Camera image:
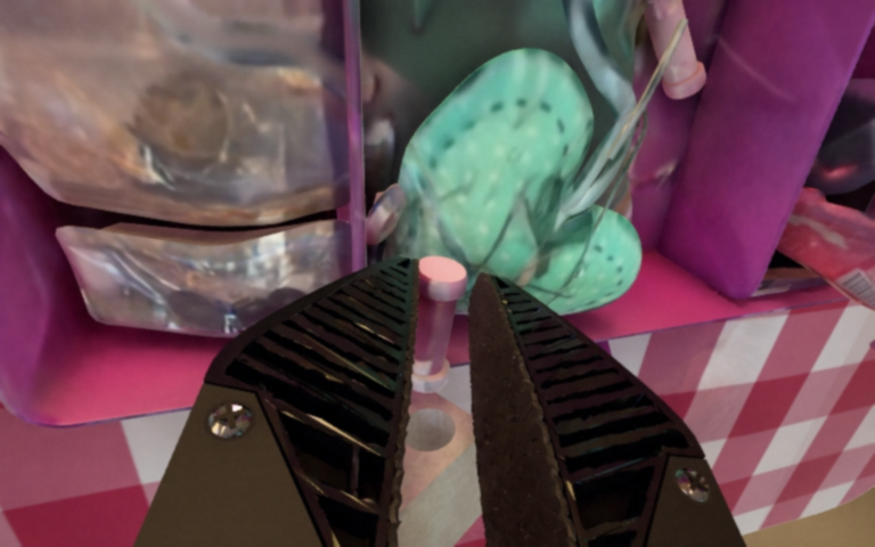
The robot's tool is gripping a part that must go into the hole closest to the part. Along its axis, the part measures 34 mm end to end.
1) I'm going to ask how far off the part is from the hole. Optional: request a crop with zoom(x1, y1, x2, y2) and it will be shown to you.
zoom(260, 210, 590, 540)
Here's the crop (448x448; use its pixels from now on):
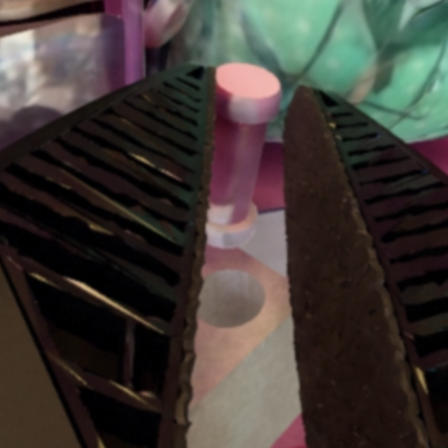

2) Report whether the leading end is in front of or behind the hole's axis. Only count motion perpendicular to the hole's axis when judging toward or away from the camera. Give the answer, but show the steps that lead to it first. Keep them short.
Leading end at [222, 227], hole at [227, 297]
Gap along the axis ≈ 16.1 mm
Pushed straight in, it lands at [226, 286]
Its miss has a component of 10.6 px away from the viewer
Scale that way ≈ 3.75 px/mm
Offset = 10.6 / 3.75 = 2.8 mm
=> Behind

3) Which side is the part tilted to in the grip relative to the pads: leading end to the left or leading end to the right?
Right

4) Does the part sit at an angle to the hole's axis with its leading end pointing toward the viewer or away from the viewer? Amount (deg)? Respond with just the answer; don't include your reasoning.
Away, 2°

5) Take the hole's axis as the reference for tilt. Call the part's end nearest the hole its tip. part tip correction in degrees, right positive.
12

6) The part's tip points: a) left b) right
a
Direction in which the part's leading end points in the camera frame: [-0.18, 0.85, 0.50]
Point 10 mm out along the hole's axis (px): [224, 261]
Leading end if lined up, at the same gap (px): [223, 237]
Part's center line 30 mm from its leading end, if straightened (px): [213, 94]
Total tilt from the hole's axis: 12°
